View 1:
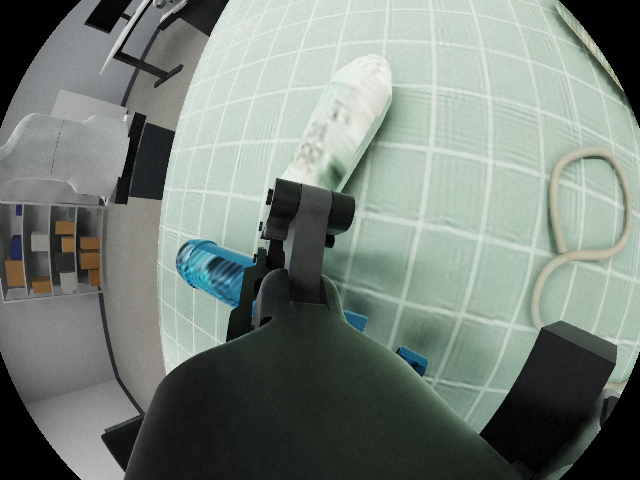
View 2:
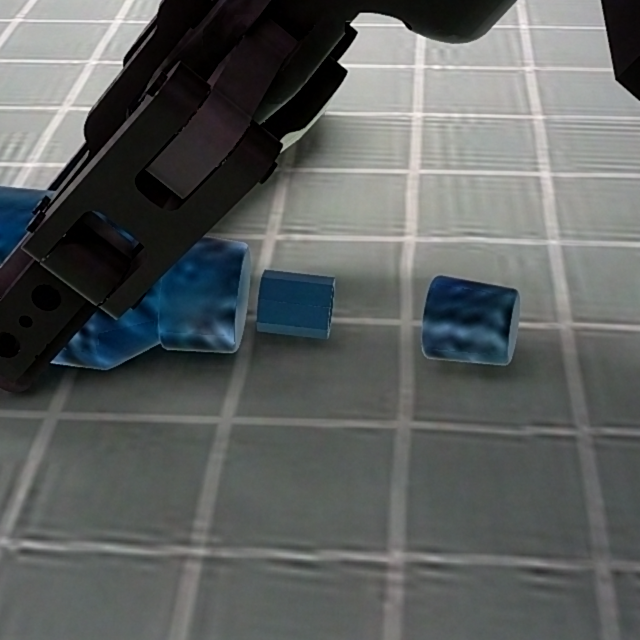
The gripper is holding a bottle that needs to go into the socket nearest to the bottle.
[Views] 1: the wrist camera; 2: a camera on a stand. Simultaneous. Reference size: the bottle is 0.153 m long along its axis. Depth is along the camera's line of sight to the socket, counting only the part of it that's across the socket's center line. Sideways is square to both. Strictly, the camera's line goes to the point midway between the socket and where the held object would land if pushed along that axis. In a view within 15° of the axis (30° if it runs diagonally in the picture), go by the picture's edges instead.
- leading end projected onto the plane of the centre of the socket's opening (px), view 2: (435, 322)
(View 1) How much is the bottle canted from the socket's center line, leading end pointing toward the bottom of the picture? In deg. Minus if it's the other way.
-10
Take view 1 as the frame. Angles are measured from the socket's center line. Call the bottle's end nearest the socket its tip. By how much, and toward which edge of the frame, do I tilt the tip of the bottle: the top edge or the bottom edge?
10° toward the bottom edge
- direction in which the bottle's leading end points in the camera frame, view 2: [0.99, 0.11, -0.06]
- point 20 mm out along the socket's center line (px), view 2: (344, 304)
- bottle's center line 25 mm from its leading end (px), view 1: (326, 315)
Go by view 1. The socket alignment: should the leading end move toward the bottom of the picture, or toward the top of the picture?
down
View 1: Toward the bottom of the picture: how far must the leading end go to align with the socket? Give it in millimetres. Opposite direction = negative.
9
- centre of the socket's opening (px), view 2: (429, 316)
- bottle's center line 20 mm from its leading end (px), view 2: (247, 298)
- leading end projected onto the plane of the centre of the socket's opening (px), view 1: (400, 346)
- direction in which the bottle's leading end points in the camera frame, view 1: [0.91, 0.24, -0.33]
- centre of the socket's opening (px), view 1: (393, 358)
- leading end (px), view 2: (331, 308)
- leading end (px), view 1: (364, 328)
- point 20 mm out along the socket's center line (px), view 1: (364, 344)
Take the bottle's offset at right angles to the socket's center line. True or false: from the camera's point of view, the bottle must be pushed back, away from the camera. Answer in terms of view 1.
False
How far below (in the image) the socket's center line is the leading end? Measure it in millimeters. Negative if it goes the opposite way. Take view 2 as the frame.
1
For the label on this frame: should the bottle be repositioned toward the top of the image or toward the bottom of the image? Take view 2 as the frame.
Top
